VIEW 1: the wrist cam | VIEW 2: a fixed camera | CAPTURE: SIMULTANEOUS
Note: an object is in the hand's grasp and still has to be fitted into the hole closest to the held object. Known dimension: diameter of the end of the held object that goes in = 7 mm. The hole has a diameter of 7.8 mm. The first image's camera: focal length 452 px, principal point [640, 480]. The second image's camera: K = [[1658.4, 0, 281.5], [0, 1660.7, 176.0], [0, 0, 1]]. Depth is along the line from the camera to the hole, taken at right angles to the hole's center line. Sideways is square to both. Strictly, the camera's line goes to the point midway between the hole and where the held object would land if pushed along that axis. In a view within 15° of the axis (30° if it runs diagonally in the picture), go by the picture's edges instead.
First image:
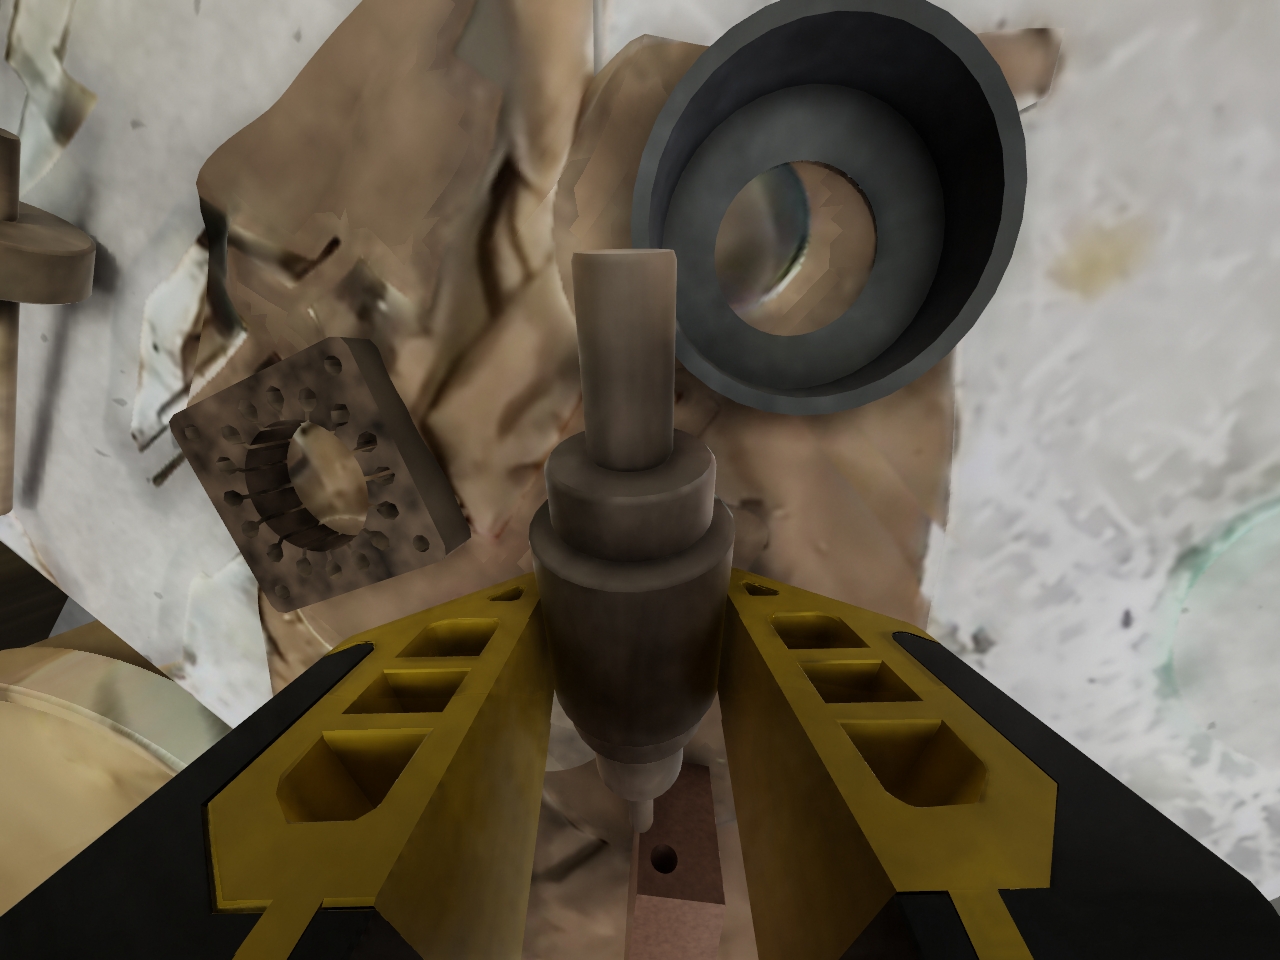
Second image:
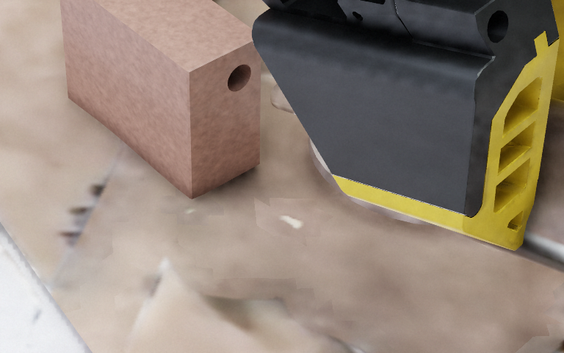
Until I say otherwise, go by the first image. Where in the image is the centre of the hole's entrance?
[664, 858]
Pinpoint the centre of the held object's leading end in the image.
[641, 819]
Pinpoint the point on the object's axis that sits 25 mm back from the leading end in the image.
[639, 771]
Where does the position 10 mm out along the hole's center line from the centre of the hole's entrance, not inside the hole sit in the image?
[667, 831]
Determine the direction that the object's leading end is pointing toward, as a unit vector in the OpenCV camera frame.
[0.02, 0.87, 0.49]
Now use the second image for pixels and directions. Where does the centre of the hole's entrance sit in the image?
[239, 78]
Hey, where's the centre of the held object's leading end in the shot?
[279, 94]
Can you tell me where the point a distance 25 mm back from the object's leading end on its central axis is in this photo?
[351, 118]
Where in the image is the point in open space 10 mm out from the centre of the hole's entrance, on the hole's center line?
[265, 97]
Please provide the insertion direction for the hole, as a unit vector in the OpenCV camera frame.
[-0.65, -0.51, 0.56]
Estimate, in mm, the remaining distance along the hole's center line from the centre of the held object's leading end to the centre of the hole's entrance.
7 mm
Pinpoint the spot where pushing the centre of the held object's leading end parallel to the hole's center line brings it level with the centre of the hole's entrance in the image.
[261, 81]
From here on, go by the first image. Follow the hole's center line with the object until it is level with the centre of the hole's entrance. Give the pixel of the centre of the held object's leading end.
[639, 838]
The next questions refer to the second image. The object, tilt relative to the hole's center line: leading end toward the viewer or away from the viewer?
away
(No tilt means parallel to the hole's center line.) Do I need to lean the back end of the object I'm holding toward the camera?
No.
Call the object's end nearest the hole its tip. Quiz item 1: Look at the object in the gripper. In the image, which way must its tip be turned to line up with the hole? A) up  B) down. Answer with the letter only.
A
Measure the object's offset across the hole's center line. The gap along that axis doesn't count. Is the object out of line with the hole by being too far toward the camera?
No
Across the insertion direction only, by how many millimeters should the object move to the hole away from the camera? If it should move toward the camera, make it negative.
-8 mm
